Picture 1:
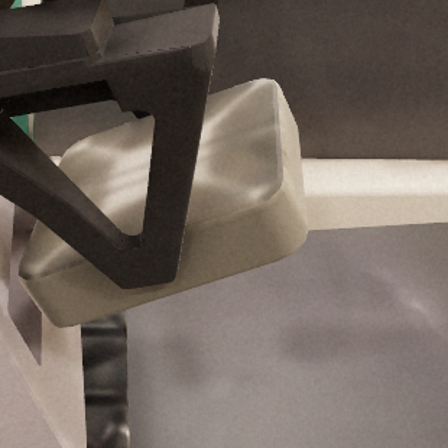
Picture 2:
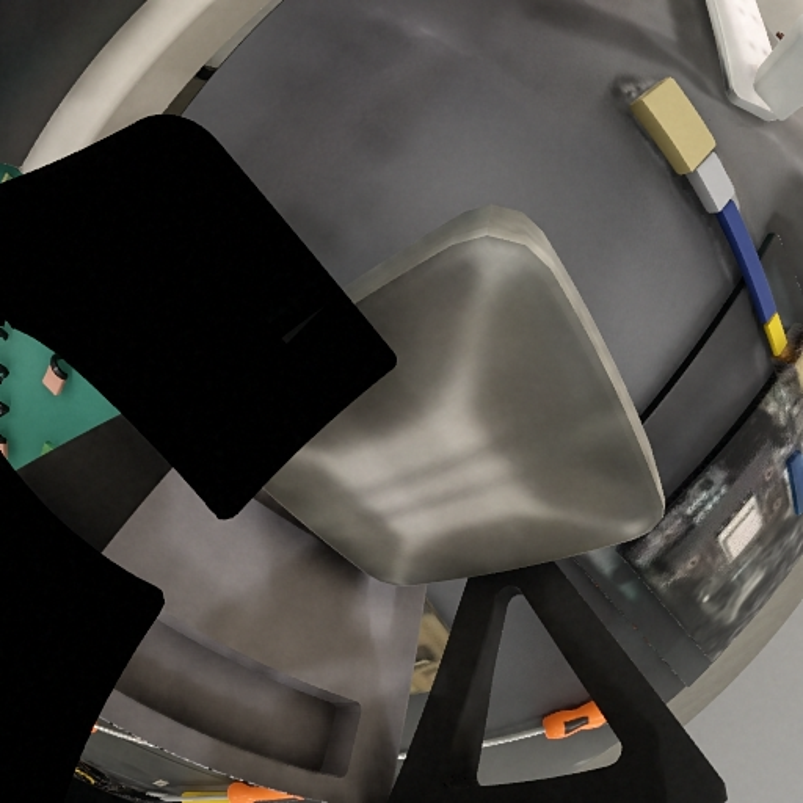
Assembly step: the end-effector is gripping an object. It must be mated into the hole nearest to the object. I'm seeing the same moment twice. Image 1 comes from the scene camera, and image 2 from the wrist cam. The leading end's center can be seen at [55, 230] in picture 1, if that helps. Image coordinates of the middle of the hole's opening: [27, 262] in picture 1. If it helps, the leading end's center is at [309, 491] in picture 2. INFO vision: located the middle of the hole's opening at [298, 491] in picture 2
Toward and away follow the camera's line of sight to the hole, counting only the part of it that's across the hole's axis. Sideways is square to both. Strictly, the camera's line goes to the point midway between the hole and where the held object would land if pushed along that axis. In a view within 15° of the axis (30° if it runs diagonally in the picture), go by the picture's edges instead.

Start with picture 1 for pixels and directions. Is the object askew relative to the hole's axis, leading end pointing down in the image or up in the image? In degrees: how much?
Up, 3 deg
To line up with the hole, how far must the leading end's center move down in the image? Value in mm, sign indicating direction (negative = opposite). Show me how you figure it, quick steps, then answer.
Leading end at [55, 230], hole at [27, 262]
Gap along the axis ≈ 11.5 mm
Pushed straight in, it lands at [17, 245]
Its miss has a component of 20.2 px up in the image
Scale that way ≈ 3.37 px/mm
Offset = 20.2 / 3.37 = 6.0 mm
Answer: 6.0
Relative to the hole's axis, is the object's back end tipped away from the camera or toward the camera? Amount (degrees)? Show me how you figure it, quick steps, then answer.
If it were straight, the object would be seen about 78° from end-on
It's seen about 64° from end-on
Its back end leans 78 - 64 = 14° toward the camera, so its leading end points away from the camera
Answer: Toward, 14 deg
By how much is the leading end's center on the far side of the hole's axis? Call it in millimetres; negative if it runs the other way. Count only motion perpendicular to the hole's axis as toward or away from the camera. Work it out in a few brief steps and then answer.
Picture 1: leading end at [55, 230], hole at [27, 262]
Picture 2: leading end at [309, 491], hole at [298, 491]
Let g be the gap along the axis, d the offset away from picture 1's camera, and s the offset downward in picture 1
s ≈ -6.0 mm
In picture 1 it looks 10.4 mm out along the axis: 0.97 g + 0.24 d = 10.4
In picture 2 it looks 2.1 mm across the axis (down is positive): -0.98 d + 0.22 s = 2.1
Solving: g = 11.6 mm, d = -3.5 mm
Answer: -3.5
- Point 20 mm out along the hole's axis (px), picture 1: [91, 237]
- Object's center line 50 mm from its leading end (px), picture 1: [210, 178]
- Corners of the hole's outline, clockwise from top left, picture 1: [16, 176], [42, 225], [41, 369], [7, 312]
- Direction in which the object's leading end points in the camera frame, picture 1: [-0.94, 0.32, 0.14]
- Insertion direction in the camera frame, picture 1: [-0.93, 0.36, -0.12]
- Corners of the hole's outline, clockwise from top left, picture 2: [211, 394], [401, 526], [390, 580], [173, 441]
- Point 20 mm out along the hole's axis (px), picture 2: [335, 457]
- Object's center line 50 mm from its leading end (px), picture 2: [487, 428]
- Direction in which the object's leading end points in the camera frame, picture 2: [-0.78, 0.36, 0.52]
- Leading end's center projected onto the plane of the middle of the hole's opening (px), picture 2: [289, 509]
